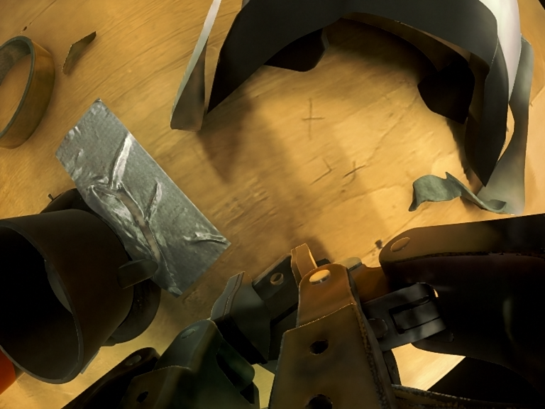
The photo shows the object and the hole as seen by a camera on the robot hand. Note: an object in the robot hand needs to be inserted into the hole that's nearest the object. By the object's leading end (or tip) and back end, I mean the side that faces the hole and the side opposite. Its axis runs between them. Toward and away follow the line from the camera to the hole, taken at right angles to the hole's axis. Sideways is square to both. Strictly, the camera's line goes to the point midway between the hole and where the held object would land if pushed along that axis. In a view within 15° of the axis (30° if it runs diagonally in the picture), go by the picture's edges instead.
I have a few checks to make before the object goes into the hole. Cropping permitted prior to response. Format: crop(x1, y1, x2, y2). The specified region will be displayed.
crop(240, 250, 340, 350)
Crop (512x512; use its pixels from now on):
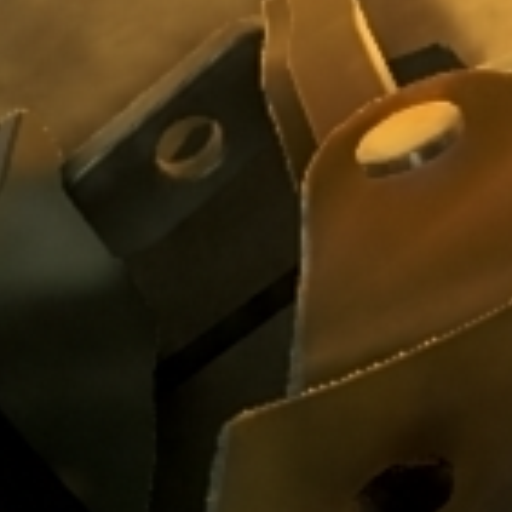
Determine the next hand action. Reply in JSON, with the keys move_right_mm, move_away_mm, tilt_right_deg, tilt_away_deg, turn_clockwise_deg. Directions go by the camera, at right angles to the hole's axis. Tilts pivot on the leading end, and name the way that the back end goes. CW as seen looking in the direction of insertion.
{"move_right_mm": -3.9, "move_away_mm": -3.8, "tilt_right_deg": 0, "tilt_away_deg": -1, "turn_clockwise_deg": 5}
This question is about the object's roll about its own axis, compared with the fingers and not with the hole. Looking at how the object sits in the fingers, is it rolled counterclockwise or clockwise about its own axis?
Counterclockwise
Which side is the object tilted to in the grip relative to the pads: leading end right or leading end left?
Right
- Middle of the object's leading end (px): [221, 177]
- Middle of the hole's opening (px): [275, 297]
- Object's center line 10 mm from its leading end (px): [147, 100]
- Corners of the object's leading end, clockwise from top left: [115, 252], [317, 82], [331, 97], [124, 271]
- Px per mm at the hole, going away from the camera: 8.0
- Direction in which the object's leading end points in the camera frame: [0.59, 0.73, 0.34]
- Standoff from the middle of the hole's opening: 9.8 mm
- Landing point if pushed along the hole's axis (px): [288, 243]
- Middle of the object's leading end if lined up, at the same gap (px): [206, 232]
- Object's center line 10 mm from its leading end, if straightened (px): [147, 101]
